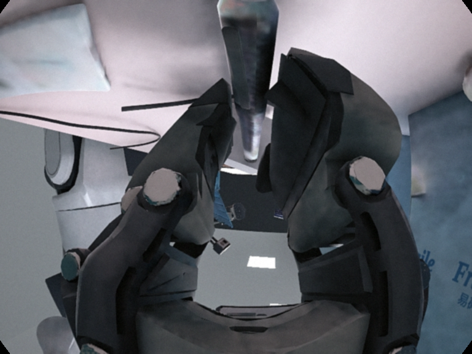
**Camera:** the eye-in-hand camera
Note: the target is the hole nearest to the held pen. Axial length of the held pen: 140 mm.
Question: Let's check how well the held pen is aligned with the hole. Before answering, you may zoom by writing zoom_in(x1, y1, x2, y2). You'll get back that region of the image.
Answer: zoom_in(210, 100, 310, 200)
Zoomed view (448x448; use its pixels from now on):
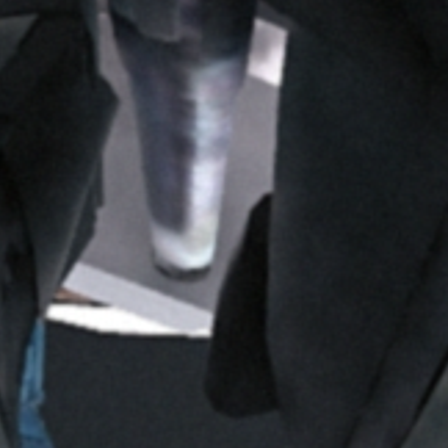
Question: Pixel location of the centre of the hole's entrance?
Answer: (180, 262)
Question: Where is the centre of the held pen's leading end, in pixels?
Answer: (182, 261)
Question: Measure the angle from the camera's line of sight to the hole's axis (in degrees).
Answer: 13°
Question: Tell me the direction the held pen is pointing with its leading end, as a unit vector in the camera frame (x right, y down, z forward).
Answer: [0.08, 0.12, 0.99]
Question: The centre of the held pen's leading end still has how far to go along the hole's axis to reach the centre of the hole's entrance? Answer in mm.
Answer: Hard to tell from nearly end-on: roughly 0 to 7 mm. A look from the side would settle it.
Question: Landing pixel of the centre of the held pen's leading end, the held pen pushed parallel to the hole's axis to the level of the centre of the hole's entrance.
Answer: (180, 262)
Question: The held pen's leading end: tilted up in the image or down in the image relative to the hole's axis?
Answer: down
